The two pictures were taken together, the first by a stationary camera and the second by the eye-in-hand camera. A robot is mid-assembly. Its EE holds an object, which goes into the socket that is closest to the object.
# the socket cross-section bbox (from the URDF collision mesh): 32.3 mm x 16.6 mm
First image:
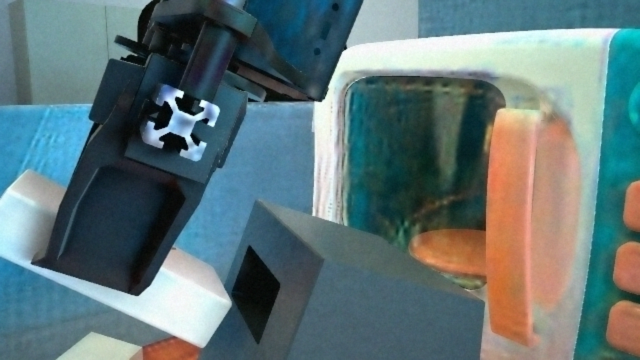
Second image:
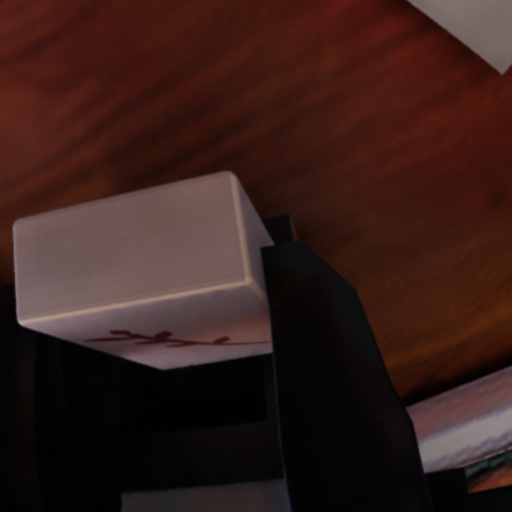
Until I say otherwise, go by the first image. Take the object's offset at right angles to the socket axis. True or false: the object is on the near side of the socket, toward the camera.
False
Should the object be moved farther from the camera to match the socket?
No
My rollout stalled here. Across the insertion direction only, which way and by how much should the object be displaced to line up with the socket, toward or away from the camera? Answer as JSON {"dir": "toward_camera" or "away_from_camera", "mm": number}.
{"dir": "toward_camera", "mm": 13.7}
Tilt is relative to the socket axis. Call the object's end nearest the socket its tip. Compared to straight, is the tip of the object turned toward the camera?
No
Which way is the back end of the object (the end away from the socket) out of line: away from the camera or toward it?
Toward it
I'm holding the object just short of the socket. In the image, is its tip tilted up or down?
Down
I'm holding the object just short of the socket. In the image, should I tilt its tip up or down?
Up
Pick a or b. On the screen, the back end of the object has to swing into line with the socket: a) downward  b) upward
a
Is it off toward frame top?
No
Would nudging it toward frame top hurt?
No
